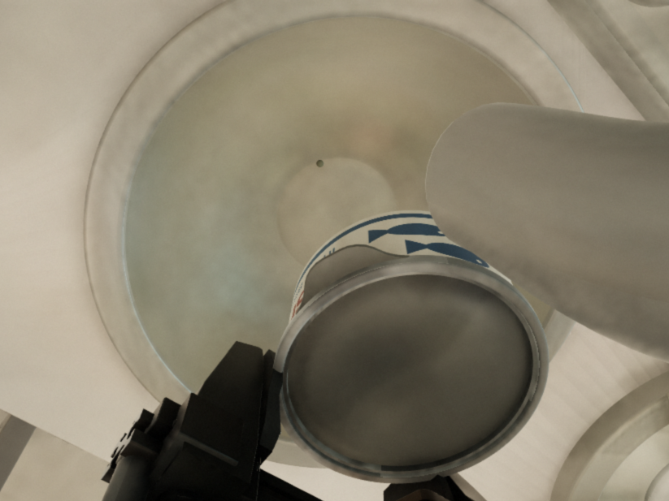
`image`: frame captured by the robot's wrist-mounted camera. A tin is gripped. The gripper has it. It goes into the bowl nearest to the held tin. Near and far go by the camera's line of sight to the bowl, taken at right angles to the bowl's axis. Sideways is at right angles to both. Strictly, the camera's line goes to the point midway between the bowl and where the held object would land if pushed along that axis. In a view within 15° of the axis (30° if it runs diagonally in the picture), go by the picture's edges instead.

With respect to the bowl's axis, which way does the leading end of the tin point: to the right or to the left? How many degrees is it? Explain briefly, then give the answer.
Leading end at [399, 313]
30 mm back along its center line: [408, 380]
If it were straight, that would be at [426, 369]
The difference has a component of 21.3 px to the left
At about 4.25 px/mm, that's 21.3 / 4.25 = 5.0 mm
Its rear end leans asin(5.0 / 30) = 10° that way, so its leading end points to the right
=> right, 10 degrees

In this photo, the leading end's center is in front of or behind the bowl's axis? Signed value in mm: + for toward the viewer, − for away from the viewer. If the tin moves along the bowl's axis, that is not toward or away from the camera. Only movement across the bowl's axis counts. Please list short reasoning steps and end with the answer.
Leading end at [399, 313], bowl at [360, 266]
Gap along the axis ≈ 26.0 mm
Pushed straight in, it lands at [382, 277]
Its miss has a component of 19.5 px away from the viewer
Scale that way ≈ 2.88 px/mm
Offset = 19.5 / 2.88 = 6.8 mm
=> -6.8

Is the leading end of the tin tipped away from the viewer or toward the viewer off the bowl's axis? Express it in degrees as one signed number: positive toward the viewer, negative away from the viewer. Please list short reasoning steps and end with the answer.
Leading end at [399, 313]
30 mm back along its center line: [408, 380]
If it were straight, that would be at [426, 369]
The difference has a component of 4.4 px away from the viewer
At about 3.51 px/mm, that's 4.4 / 3.51 = 1.3 mm
Its rear end leans asin(1.3 / 30) = 2° that way, so its leading end points toward the viewer
=> +2

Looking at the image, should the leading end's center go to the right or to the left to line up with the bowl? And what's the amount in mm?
left, 5.2 mm
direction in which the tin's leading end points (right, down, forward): [-0.01, -0.53, 0.85]
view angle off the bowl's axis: 23 degrees
